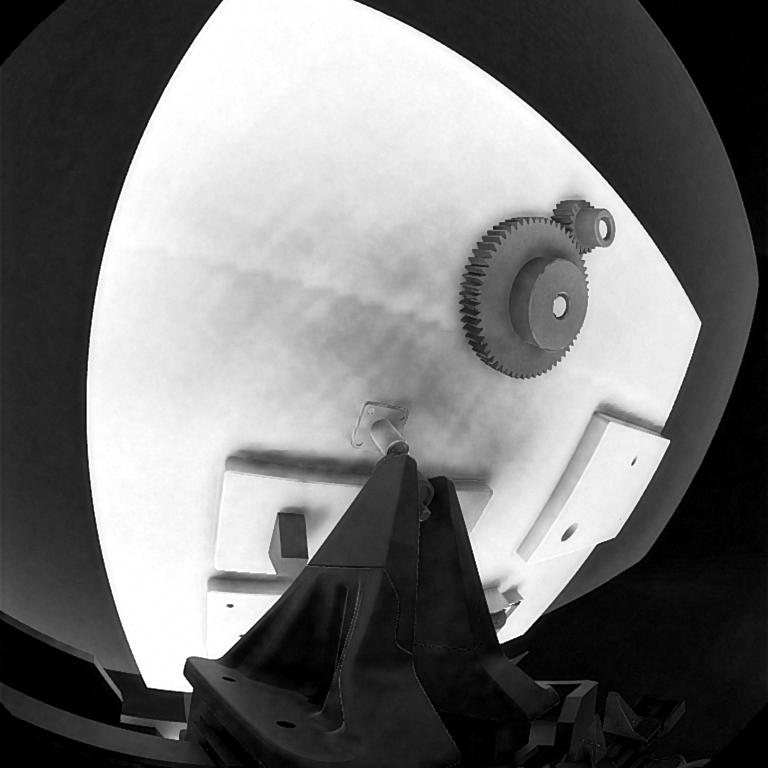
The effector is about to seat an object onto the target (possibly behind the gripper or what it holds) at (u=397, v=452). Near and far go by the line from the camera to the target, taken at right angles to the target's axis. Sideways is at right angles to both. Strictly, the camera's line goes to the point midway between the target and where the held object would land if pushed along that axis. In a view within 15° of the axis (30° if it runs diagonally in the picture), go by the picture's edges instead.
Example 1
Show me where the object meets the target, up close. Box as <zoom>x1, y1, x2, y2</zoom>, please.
<zoom>320, 420, 440, 540</zoom>
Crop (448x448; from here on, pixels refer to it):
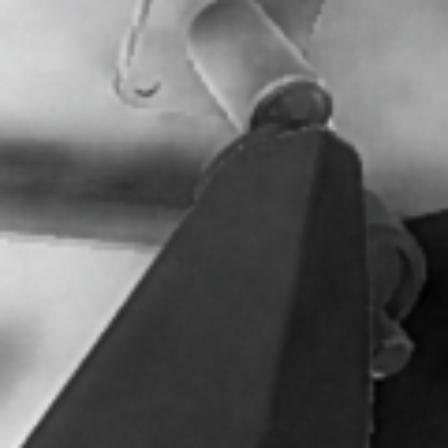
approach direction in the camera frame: [-0.36, -0.35, 0.86]
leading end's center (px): (271, 190)
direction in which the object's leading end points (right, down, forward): [-0.36, -0.35, 0.86]
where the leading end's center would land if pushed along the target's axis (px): (257, 170)
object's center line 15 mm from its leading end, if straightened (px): (348, 299)
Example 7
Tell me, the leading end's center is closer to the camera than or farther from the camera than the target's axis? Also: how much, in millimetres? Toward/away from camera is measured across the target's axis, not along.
3 mm farther
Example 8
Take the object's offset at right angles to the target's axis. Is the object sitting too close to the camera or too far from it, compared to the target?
Too far
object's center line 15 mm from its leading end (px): (348, 299)
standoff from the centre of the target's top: 3 mm
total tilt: 0.0 degrees
